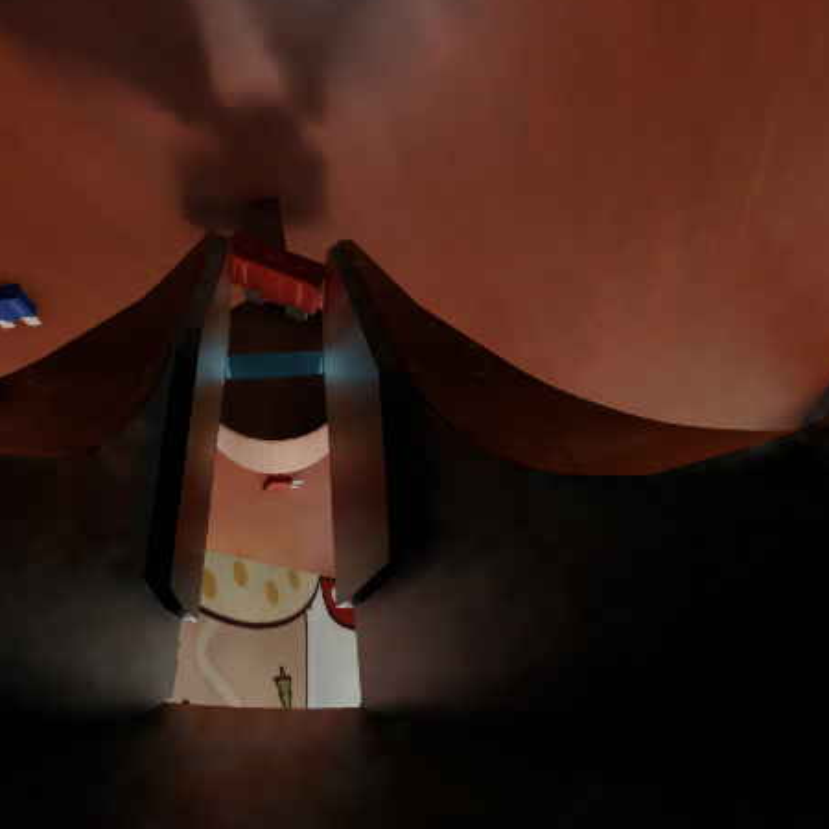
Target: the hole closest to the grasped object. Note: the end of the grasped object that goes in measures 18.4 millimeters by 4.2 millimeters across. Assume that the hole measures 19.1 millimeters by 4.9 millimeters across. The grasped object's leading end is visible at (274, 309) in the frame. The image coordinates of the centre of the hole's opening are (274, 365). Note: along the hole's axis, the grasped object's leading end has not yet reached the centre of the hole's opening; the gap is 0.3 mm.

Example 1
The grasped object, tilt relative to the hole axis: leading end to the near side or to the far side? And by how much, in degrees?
Far side, 1°
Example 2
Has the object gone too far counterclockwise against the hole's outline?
No
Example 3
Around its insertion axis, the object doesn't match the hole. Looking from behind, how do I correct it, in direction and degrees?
Counter-clockwise by 28°
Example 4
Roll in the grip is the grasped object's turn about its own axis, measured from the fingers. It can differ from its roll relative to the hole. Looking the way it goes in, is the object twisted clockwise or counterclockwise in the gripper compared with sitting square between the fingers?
It's twisted clockwise in the gripper.
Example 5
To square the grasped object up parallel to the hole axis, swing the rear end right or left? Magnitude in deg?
Left, 1°
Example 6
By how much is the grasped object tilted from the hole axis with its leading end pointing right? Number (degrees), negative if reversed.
-1
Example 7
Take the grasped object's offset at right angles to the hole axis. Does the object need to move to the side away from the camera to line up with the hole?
No
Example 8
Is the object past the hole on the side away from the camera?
Yes
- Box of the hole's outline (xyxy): [226, 351, 323, 378]
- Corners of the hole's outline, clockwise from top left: (226, 356), (321, 351), (323, 373), (226, 378)
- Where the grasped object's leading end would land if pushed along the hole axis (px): (274, 309)
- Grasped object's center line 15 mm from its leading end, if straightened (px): (273, 270)
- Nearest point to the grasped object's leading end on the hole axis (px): (274, 364)
